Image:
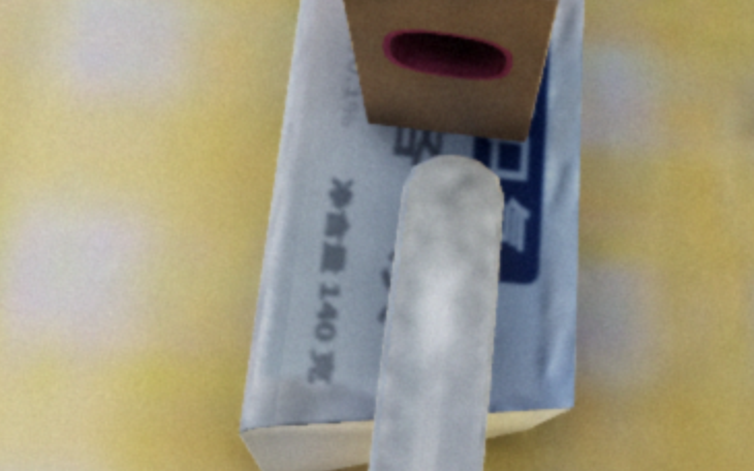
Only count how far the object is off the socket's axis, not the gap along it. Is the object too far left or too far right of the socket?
right

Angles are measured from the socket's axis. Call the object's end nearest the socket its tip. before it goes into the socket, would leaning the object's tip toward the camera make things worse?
no

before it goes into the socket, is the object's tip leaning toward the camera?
no

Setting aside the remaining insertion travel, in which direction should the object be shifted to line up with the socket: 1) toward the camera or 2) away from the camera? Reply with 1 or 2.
1
